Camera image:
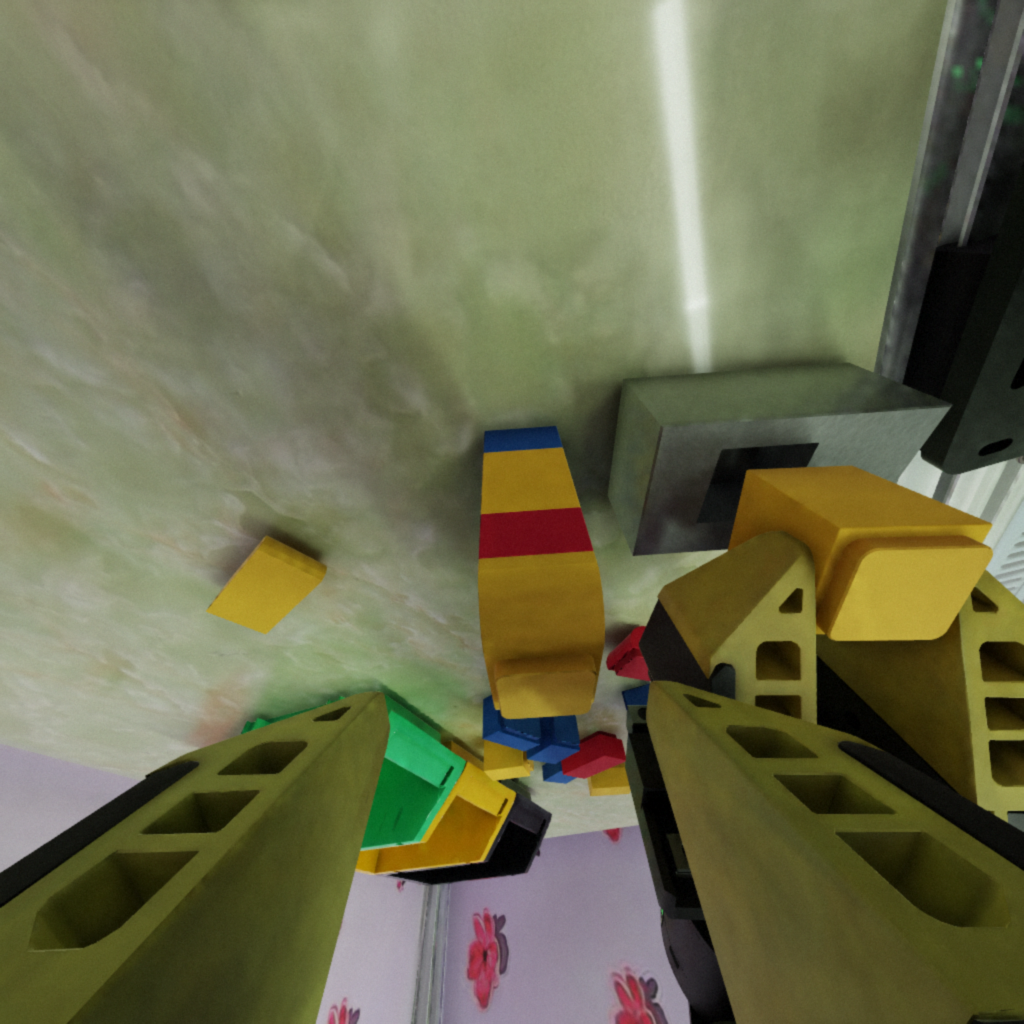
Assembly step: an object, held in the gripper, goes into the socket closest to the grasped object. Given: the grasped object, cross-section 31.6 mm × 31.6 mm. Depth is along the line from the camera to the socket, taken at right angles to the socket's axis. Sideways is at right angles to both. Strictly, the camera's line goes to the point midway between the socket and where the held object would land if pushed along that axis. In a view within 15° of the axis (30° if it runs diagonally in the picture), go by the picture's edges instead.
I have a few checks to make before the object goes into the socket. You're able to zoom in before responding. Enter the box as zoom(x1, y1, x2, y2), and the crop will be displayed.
zoom(650, 390, 990, 730)
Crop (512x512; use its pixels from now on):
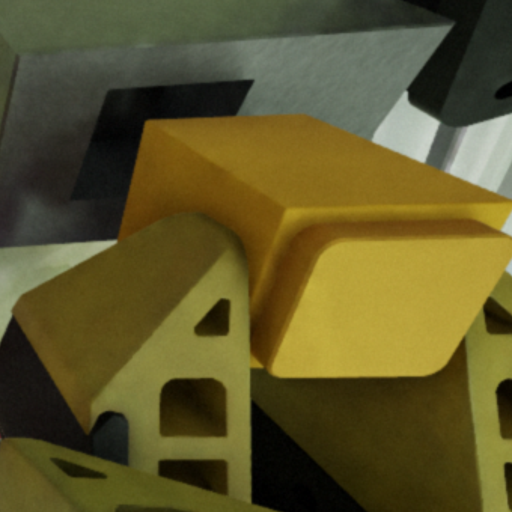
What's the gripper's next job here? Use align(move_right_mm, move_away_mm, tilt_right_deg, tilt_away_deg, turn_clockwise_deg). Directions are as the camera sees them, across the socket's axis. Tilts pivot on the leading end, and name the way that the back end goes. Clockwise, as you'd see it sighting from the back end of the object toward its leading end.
align(-1.4, -4.2, -7, 12, 0)
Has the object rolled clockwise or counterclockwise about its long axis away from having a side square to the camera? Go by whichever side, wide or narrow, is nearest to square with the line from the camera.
Counterclockwise
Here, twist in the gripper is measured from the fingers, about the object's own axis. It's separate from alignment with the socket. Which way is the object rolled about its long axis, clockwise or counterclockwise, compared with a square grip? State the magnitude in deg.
1 degree counterclockwise
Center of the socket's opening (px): (155, 144)
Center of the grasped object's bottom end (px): (203, 184)
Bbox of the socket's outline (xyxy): [69, 79, 255, 200]
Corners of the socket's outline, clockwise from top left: (107, 89), (255, 79), (195, 191), (69, 200)
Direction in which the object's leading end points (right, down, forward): [0.05, -0.44, 0.90]
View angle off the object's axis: 42 degrees
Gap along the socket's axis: 13 mm
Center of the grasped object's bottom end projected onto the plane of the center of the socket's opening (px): (169, 149)
